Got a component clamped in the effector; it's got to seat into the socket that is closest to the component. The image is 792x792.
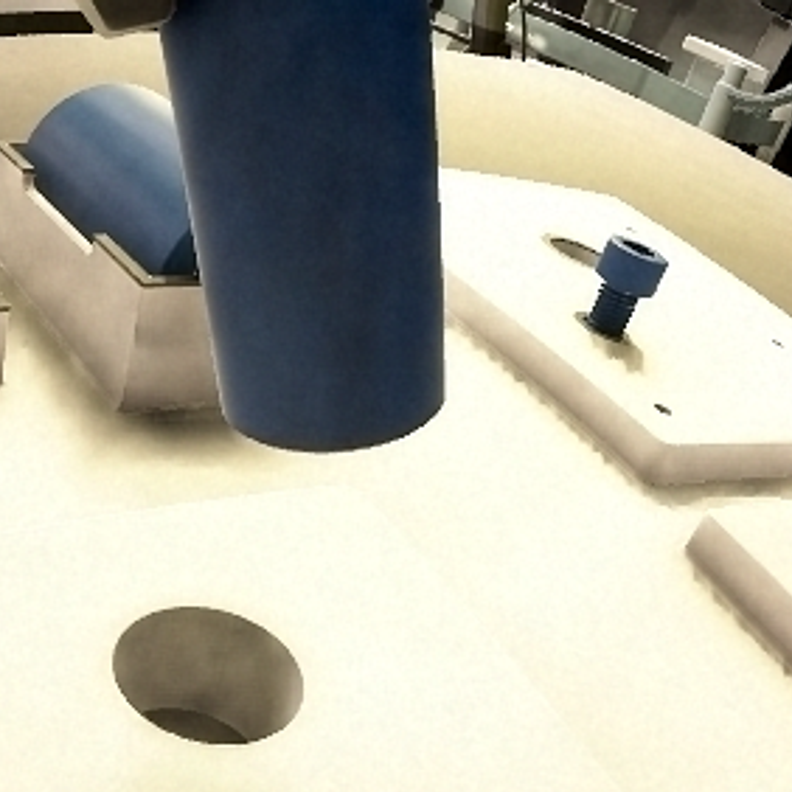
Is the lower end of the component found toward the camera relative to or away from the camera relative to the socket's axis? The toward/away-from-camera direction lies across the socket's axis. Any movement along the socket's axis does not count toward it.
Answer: Away
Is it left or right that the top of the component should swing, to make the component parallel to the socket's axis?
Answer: Right
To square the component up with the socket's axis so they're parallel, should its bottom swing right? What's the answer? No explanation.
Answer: No
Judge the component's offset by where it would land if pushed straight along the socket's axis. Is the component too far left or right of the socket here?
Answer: right
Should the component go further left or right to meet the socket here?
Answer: left
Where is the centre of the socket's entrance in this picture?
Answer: [209, 670]
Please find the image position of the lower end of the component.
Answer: [333, 399]
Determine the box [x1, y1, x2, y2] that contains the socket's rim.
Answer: [113, 606, 303, 743]
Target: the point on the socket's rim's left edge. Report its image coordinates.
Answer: [115, 643]
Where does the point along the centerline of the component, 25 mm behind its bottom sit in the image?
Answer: [299, 60]
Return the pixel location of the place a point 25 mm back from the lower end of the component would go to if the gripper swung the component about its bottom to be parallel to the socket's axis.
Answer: [438, 74]
